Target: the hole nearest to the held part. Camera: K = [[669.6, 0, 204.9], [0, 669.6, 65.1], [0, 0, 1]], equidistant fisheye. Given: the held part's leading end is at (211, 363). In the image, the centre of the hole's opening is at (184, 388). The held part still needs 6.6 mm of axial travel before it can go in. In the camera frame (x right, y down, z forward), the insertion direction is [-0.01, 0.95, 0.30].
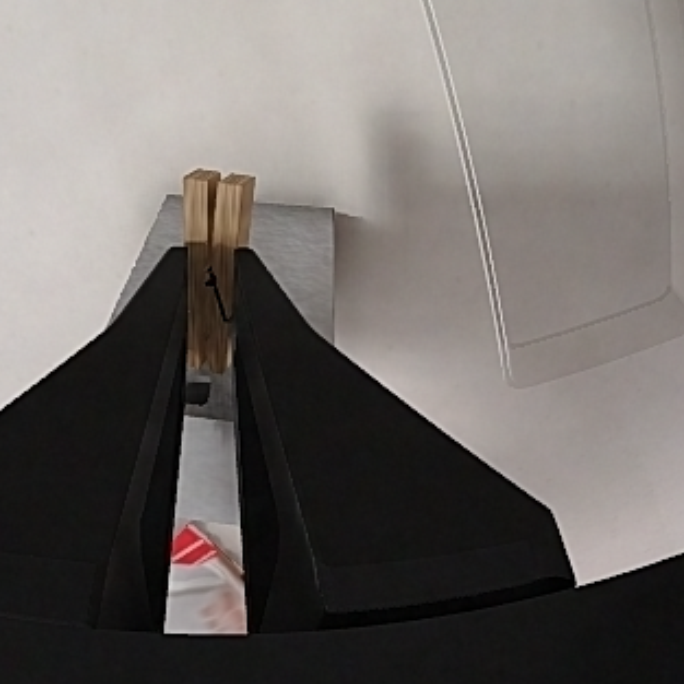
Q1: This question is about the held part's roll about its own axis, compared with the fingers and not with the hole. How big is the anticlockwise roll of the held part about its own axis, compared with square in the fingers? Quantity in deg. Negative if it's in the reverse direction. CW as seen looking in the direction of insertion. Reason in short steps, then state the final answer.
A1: Across its leading end, its midline runs from (191, 358) to (231, 368)
Square in the fingers, that would run from (189, 362) to (233, 364)
So it's rolled about 22° clockwise
Answer: -22
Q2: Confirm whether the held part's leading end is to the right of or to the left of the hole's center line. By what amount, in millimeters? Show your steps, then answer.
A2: Leading end at (211, 363), hole at (184, 388)
Gap along the axis ≈ 6.6 mm
Pushed straight in, it lands at (210, 387)
Its miss has a component of 26.7 px to the right
Scale that way ≈ 5.27 px/mm
Offset = 26.7 / 5.27 = 5.1 mm
Answer: Right, 5.1 mm
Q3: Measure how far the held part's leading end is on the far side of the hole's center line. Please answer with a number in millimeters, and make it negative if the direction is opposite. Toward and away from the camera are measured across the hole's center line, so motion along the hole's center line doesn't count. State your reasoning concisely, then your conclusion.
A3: Leading end at (211, 363), hole at (184, 388)
Gap along the axis ≈ 6.6 mm
Pushed straight in, it lands at (210, 387)
Its miss has a component of 0.8 px further from the camera
Scale that way ≈ 3.6 px/mm
Offset = 0.8 / 3.6 = 0.2 mm
Answer: 0.2
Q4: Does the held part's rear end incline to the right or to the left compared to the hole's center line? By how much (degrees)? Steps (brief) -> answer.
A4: Leading end at (211, 363)
30 mm back along its center line: (218, 213)
If it were straight, that would be at (215, 228)
The difference has a component of 4.0 px to the right
At about 6.02 px/mm, that's 4.0 / 6.02 = 0.7 mm
Its rear end leans asin(0.7 / 30) = 1° that way, so its leading end points to the left
Answer: Right, 1°
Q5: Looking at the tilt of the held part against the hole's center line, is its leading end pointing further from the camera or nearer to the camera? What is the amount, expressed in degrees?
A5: Nearer, 12°
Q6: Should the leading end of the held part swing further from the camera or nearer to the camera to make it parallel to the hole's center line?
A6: Further
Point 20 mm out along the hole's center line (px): (183, 308)
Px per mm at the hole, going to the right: 5.3
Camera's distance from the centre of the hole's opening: 13.2 cm
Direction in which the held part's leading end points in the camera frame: [-0.04, 0.99, 0.11]
